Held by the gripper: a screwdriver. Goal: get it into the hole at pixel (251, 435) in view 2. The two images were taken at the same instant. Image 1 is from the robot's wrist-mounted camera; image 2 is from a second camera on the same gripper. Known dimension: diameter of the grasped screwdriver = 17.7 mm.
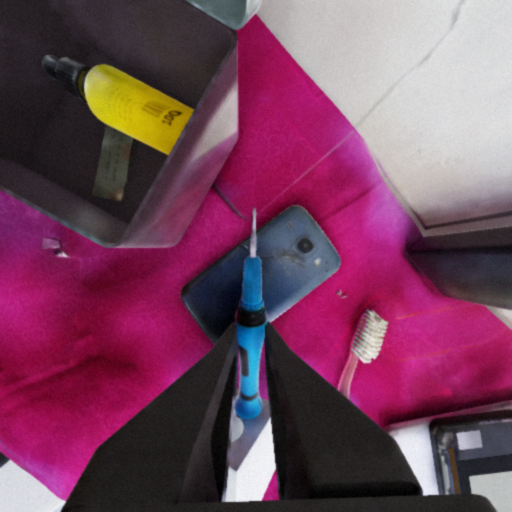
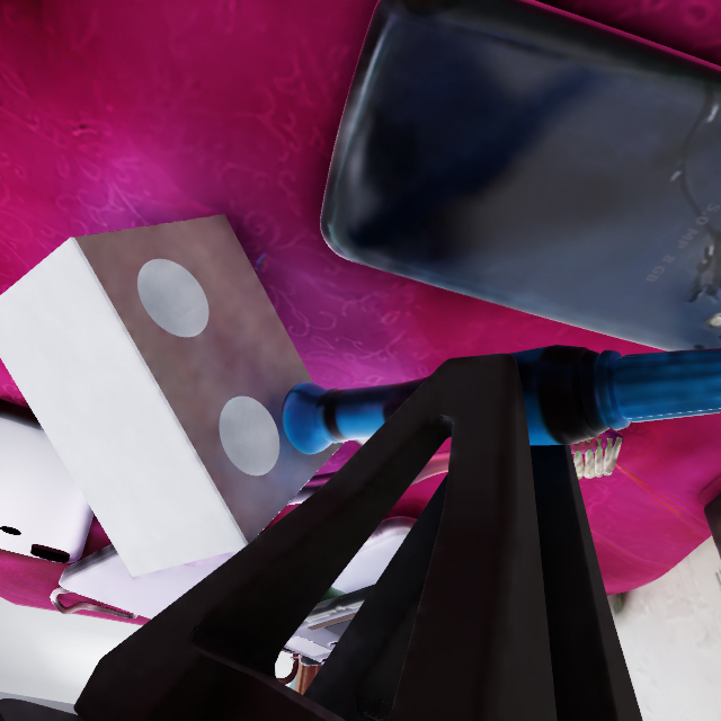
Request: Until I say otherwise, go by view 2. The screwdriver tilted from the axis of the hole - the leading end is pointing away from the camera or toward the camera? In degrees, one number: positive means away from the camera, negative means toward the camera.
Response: 11

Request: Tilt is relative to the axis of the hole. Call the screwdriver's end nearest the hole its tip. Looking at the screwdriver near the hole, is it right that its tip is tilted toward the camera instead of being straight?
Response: No

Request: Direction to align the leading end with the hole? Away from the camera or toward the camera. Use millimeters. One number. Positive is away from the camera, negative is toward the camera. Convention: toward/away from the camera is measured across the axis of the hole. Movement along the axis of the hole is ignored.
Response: -15.9

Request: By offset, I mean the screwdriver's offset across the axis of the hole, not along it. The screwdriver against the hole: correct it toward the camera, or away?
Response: toward the camera

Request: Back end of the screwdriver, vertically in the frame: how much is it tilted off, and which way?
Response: 11°, down

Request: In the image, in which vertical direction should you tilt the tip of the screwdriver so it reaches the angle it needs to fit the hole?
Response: Down
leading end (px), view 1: (248, 405)
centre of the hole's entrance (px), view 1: (227, 427)
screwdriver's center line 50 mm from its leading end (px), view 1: (250, 338)
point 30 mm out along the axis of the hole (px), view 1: (228, 375)
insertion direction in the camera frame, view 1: [-0.02, 1.00, 0.01]
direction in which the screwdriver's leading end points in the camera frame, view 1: [-0.03, 0.96, 0.28]
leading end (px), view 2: (307, 418)
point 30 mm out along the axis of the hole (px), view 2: (357, 392)
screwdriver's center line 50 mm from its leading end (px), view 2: (490, 401)
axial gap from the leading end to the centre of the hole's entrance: 4.4 mm
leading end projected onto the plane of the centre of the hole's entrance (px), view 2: (293, 423)
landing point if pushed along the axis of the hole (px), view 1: (248, 412)
